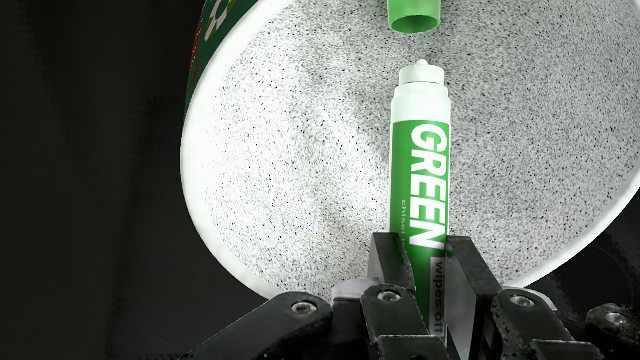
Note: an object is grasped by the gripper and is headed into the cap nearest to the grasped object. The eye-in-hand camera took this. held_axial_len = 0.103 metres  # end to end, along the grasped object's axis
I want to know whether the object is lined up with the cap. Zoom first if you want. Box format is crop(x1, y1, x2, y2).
crop(310, 0, 540, 230)
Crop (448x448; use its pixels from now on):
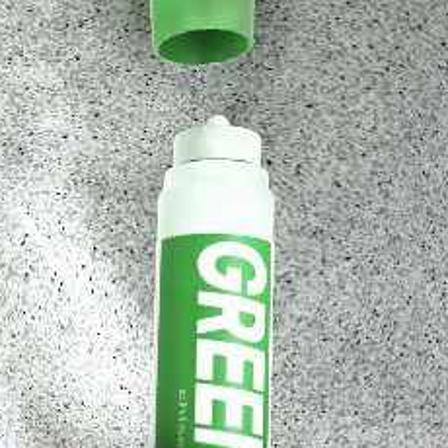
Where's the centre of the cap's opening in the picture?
(203, 47)
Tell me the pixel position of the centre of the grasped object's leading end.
(217, 116)
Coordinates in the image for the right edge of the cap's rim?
(249, 43)
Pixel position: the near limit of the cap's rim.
(202, 29)
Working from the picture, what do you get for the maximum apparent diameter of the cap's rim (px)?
91 px
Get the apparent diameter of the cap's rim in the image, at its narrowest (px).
34 px
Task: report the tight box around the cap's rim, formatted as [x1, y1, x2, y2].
[158, 29, 249, 64]
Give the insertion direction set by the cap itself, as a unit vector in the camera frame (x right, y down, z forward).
[-0.01, -0.99, 0.13]
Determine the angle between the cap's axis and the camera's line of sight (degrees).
68 degrees
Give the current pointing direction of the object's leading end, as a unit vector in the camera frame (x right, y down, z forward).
[0.05, -0.99, 0.12]
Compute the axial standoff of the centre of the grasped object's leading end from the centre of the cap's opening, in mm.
11.6 mm
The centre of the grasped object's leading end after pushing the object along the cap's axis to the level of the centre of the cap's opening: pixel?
(215, 46)
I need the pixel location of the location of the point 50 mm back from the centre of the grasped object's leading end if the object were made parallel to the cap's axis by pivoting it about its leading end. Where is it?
(227, 432)
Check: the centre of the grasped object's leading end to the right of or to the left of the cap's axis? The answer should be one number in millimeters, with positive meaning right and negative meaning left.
1.9
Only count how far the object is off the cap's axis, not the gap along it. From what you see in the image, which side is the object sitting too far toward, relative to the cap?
The right
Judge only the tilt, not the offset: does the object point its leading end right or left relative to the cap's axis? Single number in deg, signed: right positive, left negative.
3
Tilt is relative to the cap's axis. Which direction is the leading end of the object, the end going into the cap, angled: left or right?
right
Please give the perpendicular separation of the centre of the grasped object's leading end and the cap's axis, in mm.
1.9 mm
